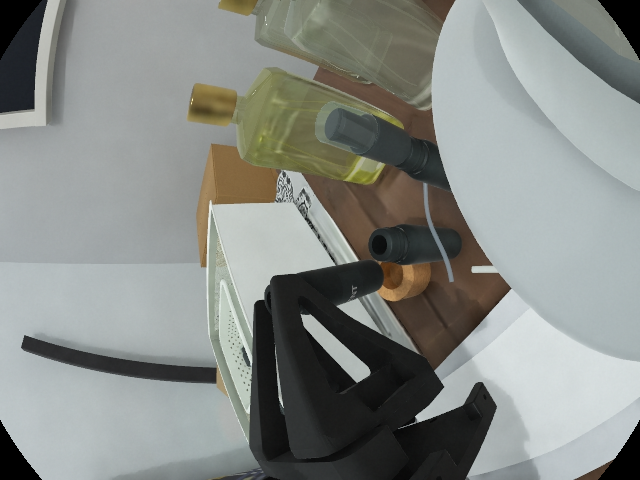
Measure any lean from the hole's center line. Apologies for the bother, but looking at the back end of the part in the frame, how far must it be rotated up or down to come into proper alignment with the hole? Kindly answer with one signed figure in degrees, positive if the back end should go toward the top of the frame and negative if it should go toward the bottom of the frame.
+5°

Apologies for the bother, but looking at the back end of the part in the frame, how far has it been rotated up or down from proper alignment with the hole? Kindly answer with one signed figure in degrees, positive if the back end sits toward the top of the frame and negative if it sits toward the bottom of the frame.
-5°

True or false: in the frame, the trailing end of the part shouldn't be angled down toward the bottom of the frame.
True

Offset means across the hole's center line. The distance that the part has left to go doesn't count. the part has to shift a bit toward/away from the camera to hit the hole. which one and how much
away, 2 mm

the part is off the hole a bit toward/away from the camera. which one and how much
toward, 2 mm

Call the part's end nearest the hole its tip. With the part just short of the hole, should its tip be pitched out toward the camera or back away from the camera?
Out toward the camera

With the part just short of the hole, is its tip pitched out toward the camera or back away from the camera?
Back away from the camera
